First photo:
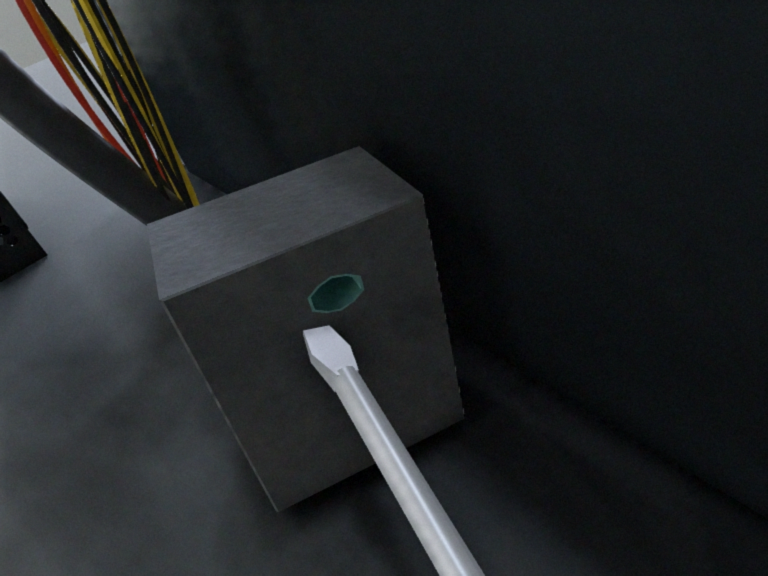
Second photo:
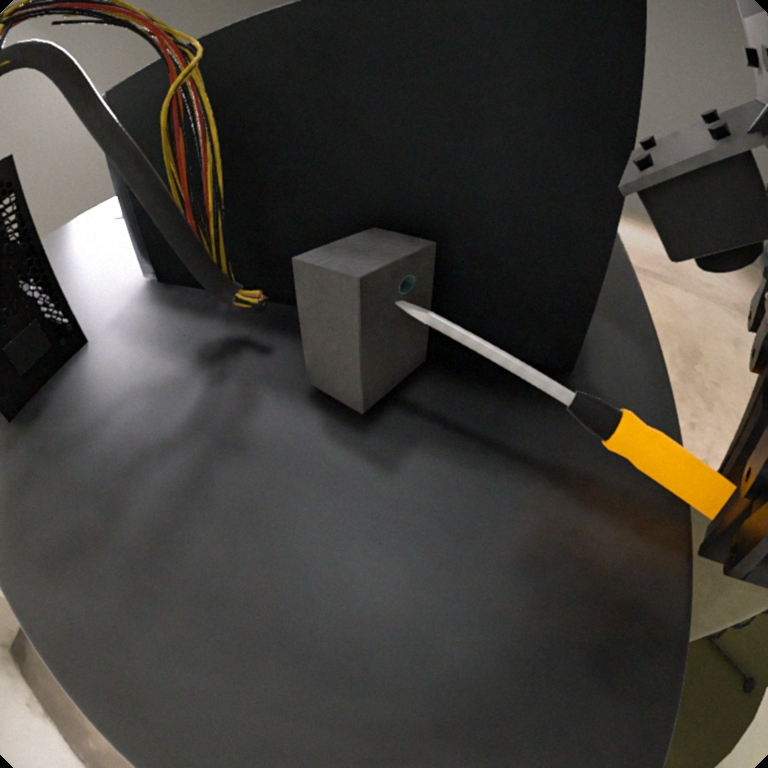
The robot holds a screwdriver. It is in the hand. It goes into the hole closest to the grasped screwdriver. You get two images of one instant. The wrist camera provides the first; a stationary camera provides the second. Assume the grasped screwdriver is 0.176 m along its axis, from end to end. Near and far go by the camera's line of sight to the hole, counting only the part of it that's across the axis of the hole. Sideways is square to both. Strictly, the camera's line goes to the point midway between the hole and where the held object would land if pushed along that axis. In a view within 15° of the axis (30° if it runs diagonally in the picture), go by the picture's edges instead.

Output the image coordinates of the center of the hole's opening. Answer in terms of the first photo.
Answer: (336, 293)
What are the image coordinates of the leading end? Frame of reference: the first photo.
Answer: (316, 329)
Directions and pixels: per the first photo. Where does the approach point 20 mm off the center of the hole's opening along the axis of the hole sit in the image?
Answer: (377, 353)
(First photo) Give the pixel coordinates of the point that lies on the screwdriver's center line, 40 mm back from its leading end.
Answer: (422, 508)
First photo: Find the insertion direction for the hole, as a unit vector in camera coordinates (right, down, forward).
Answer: [-0.39, -0.47, 0.79]
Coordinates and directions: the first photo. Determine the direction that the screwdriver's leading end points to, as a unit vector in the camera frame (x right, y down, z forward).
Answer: [-0.45, -0.58, 0.68]
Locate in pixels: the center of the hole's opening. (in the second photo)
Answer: (407, 284)
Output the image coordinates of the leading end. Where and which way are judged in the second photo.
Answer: (398, 302)
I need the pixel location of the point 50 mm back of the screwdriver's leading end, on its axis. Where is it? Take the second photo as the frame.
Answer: (515, 366)
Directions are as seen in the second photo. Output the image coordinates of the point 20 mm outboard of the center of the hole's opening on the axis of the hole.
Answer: (452, 299)
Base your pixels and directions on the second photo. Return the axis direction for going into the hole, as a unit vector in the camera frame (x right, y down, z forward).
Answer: [-0.79, -0.40, 0.46]
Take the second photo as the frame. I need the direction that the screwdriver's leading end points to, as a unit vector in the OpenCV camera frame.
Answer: [-0.80, -0.50, 0.32]
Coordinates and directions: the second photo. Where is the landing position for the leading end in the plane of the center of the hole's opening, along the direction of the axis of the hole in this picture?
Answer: (397, 301)
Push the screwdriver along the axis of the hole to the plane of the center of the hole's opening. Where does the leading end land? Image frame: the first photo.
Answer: (315, 327)
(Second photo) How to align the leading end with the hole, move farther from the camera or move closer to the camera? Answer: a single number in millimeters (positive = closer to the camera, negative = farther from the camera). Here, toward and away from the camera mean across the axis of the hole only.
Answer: -2.4
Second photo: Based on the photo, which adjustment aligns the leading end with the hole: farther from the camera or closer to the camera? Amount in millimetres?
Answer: farther, 2.4 mm
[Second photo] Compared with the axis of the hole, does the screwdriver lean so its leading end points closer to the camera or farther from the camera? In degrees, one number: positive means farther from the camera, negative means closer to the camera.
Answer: -7
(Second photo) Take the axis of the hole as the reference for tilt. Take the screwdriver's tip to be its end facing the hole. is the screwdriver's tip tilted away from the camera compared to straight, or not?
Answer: no
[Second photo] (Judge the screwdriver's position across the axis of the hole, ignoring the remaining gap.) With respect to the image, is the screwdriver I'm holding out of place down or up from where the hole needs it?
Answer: down
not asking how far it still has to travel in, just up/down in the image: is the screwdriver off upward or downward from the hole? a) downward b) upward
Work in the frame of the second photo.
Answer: a
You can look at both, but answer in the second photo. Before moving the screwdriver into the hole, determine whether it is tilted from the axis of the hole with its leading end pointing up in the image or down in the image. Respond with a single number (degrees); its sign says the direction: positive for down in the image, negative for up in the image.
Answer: -7
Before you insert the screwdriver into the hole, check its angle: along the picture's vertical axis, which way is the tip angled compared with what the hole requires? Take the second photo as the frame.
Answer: Up
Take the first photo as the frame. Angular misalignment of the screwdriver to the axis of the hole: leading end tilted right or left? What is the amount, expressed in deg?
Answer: left, 1°
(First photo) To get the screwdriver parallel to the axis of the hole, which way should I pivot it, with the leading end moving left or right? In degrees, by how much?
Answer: right, 1°
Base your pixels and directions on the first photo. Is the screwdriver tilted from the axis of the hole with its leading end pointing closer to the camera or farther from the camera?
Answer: closer
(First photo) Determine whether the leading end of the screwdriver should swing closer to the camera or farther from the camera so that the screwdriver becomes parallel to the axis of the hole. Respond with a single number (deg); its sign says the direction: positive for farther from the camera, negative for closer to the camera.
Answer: 10
